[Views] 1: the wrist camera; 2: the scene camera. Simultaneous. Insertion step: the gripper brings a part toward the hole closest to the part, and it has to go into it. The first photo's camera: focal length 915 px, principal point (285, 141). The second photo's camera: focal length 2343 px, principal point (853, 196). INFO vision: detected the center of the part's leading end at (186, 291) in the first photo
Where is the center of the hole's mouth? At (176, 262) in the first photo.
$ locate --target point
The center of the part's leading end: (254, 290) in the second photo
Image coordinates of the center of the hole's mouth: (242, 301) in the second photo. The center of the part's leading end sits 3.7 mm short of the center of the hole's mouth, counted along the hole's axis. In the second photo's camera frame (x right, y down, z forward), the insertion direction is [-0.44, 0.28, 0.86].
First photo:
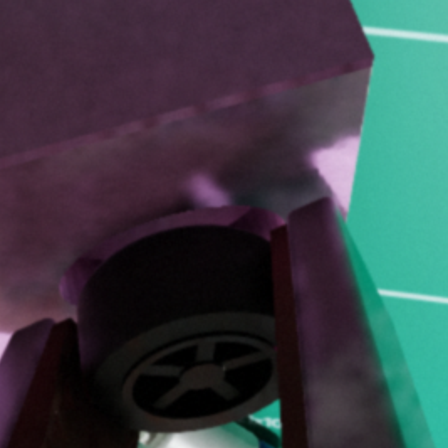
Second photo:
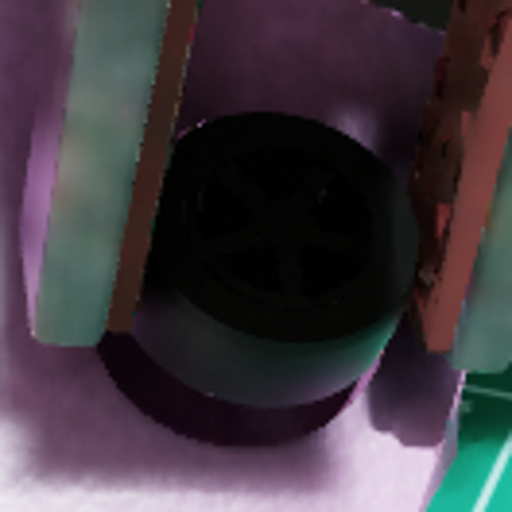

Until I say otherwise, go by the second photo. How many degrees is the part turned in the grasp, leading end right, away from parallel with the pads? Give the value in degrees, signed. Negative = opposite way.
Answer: 0
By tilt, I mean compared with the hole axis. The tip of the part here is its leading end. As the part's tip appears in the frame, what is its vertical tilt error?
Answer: Tip tilted down
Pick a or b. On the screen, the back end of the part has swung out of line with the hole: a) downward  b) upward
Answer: b
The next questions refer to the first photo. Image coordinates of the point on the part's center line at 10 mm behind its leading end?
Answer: (201, 368)
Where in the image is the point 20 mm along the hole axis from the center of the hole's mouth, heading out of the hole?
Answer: (224, 435)
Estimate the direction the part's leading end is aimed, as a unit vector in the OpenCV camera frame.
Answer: [-0.23, -0.70, 0.67]
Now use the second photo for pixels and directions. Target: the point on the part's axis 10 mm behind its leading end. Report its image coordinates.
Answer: (282, 230)
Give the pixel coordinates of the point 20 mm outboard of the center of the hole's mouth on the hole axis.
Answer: (294, 242)
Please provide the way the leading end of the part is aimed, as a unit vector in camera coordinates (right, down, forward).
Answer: [-0.42, 0.54, 0.73]
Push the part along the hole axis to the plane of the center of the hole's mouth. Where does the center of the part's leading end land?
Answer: (245, 300)
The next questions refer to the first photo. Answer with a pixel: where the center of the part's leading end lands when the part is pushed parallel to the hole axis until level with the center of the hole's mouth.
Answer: (177, 261)
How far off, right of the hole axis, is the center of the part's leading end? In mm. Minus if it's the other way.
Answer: 0.2
